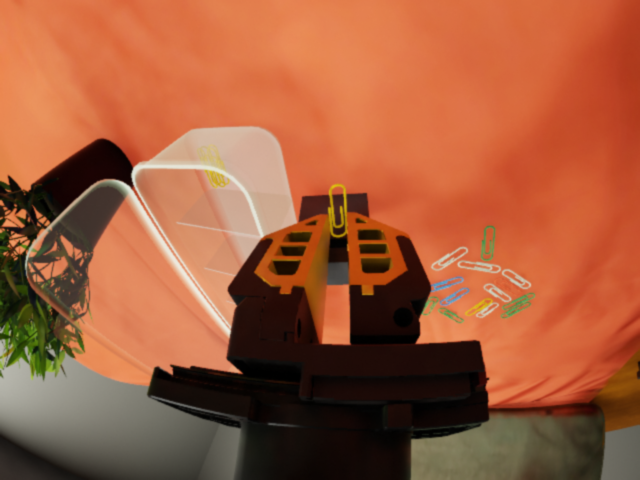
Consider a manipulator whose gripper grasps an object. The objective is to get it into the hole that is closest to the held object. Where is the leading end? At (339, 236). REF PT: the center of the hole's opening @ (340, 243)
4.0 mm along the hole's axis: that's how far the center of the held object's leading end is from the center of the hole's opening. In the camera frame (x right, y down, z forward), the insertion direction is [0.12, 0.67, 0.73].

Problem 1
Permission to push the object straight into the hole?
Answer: No. Twist the object 12° clockwise, as seen from its rear end. Then push it straight in.
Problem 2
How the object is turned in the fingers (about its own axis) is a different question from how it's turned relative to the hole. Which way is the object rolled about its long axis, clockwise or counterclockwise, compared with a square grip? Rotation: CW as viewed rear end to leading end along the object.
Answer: counterclockwise
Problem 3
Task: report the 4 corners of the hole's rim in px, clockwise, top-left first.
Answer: (327, 239), (353, 238), (353, 247), (326, 248)
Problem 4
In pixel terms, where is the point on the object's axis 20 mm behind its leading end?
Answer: (337, 208)
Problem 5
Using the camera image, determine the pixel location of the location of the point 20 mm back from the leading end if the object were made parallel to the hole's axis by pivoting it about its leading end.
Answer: (336, 208)
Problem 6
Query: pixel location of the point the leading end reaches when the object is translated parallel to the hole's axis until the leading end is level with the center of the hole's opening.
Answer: (340, 241)
